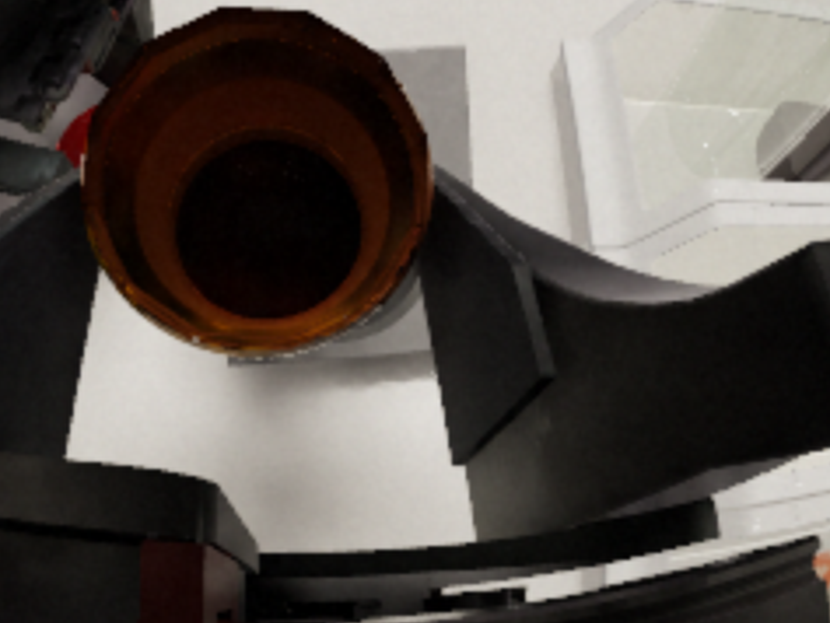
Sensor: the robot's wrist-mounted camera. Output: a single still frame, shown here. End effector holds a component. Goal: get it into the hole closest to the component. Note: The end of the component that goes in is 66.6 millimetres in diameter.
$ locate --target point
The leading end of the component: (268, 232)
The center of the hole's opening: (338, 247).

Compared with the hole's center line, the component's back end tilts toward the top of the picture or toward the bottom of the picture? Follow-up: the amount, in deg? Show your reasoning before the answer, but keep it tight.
Leading end at (268, 232)
50 mm back along its center line: (265, 219)
If it were straight, that would be at (265, 264)
The difference has a component of 44.0 px toward the top of the picture
At about 3.34 px/mm, that's 44.0 / 3.34 = 13.2 mm
Its back end leans asin(13.2 / 50) = 15° that way, so its leading end points toward the bottom of the picture
=> 15° up
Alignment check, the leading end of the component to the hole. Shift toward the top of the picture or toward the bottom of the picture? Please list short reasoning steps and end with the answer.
Leading end at (268, 232), hole at (338, 247)
Gap along the axis ≈ 18.9 mm
Pushed straight in, it lands at (269, 223)
Its miss has a component of 25.0 px toward the top of the picture
Scale that way ≈ 2.5 px/mm
Offset = 25.0 / 2.5 = 10.0 mm
=> down
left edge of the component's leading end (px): (183, 231)
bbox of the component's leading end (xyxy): [183, 147, 354, 318]
